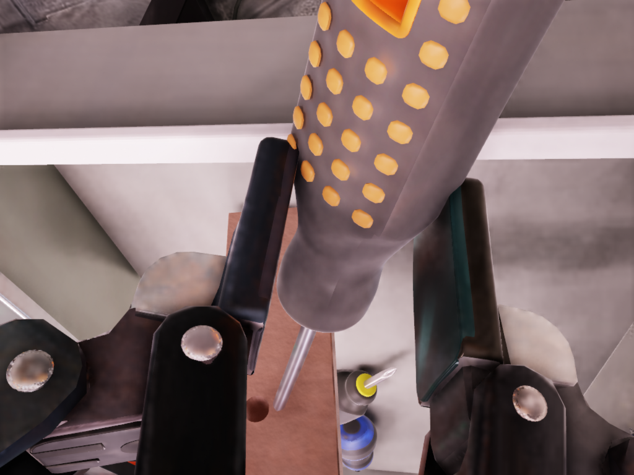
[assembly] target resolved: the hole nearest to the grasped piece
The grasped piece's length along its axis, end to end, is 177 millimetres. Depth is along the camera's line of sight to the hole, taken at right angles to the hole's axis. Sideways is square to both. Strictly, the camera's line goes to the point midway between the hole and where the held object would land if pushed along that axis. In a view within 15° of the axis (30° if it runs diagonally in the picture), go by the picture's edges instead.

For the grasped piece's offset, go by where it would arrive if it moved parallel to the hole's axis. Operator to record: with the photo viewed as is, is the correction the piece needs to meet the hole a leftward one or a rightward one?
Leftward
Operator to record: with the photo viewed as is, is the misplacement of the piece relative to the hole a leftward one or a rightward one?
Rightward
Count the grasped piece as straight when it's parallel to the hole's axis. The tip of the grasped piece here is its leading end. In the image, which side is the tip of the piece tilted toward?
Left
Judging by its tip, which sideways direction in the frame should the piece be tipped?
Right
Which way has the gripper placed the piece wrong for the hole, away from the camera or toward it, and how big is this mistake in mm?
Toward the camera, 7.4 mm.
